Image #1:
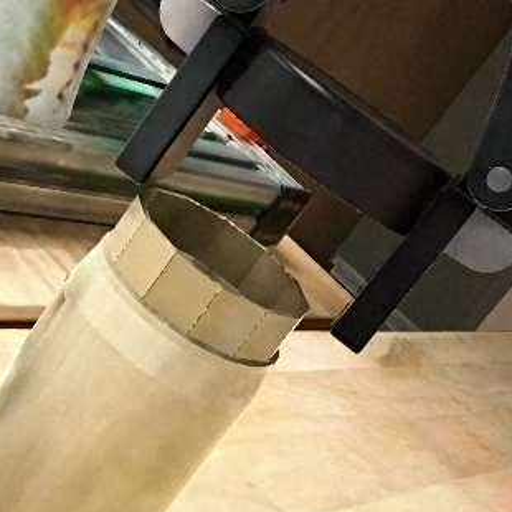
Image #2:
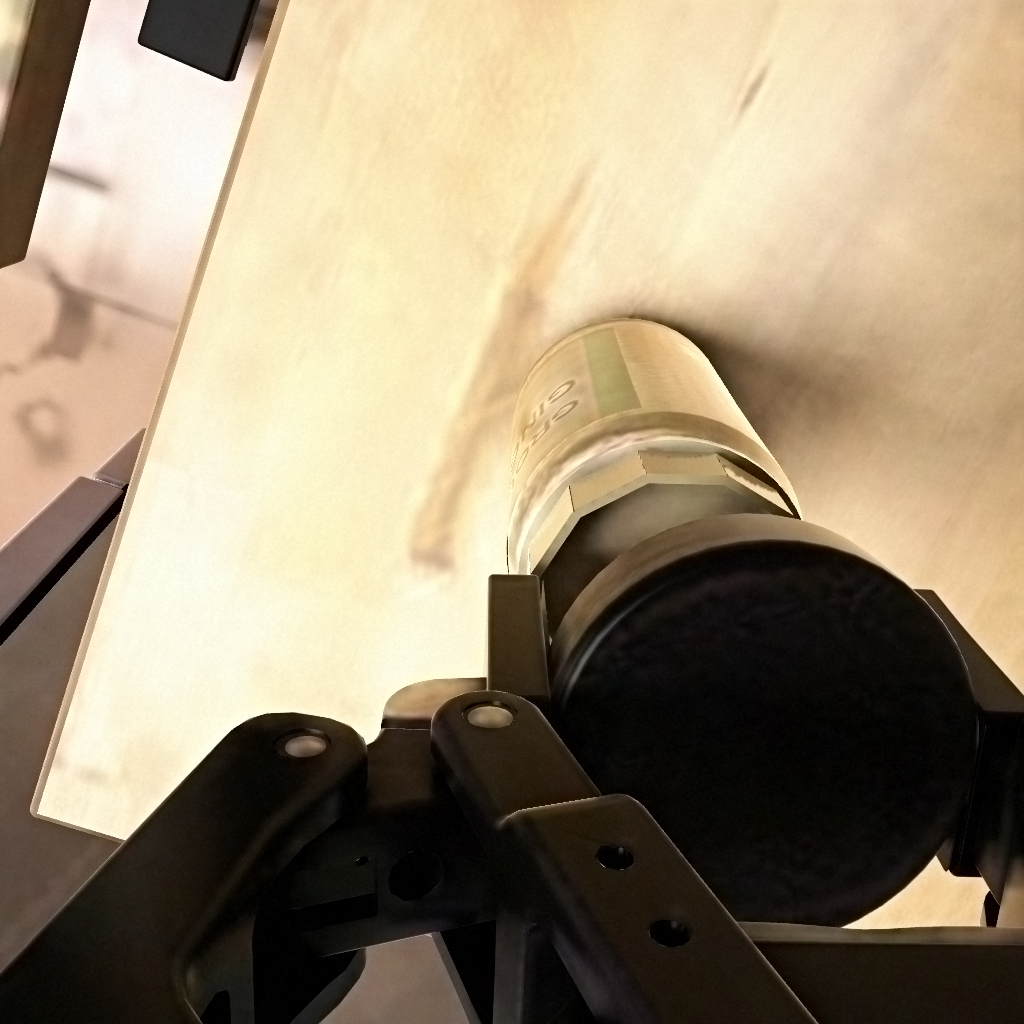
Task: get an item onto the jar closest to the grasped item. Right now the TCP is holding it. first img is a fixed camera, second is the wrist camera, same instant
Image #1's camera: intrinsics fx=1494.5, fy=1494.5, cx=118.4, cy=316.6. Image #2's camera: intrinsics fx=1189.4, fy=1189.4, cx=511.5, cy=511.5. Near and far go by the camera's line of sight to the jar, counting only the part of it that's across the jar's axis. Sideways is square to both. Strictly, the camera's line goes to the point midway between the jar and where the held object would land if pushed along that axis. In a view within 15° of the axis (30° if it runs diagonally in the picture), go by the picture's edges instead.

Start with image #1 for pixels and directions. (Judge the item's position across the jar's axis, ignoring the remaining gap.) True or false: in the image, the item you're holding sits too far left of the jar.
False
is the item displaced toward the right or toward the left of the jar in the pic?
toward the right
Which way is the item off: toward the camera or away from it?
Toward the camera, 0.8 mm.
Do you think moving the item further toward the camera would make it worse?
Yes
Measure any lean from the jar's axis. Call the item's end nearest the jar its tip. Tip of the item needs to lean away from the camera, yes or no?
Yes
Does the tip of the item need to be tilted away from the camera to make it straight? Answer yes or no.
yes
